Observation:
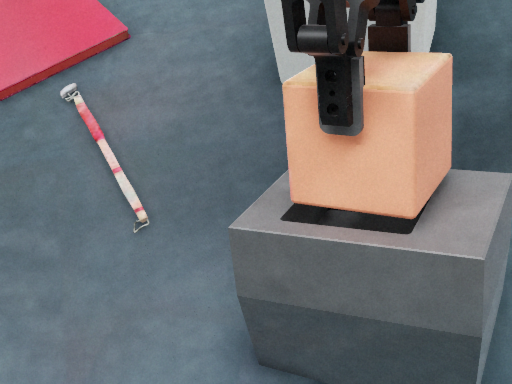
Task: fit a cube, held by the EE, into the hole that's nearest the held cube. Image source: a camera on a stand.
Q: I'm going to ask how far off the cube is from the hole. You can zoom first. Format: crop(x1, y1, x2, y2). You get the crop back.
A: crop(140, 0, 430, 290)
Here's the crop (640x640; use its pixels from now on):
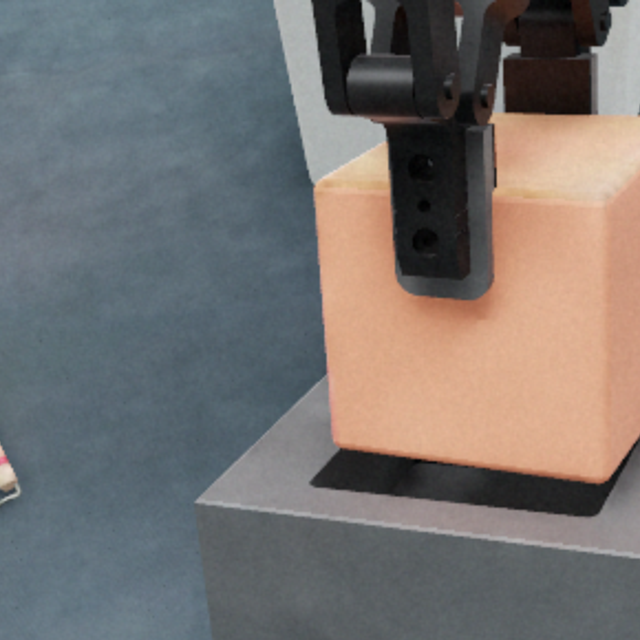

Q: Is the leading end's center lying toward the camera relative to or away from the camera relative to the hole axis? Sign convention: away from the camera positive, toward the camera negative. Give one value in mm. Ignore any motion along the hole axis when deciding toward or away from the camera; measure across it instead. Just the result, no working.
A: 4.2

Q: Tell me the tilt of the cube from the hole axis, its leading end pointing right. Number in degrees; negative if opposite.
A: -1

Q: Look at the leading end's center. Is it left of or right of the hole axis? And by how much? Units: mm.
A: Right, 5.9 mm

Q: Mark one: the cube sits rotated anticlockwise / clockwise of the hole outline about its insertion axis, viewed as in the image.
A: clockwise

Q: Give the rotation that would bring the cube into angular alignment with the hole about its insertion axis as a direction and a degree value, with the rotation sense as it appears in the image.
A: anticlockwise 3 deg

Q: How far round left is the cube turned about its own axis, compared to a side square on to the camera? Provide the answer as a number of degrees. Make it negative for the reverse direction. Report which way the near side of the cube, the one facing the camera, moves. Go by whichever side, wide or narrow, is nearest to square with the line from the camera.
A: 21

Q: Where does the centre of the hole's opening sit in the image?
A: (491, 437)

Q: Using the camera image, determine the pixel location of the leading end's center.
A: (514, 409)

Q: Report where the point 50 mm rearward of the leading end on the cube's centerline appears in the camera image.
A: (508, 216)

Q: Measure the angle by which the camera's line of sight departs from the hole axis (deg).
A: 65 degrees

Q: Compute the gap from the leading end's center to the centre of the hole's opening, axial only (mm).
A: 5.5 mm

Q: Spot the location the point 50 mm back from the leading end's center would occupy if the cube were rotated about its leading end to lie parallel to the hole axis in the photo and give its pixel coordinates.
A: (506, 216)

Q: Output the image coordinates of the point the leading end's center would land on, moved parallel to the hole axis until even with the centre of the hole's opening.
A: (515, 429)
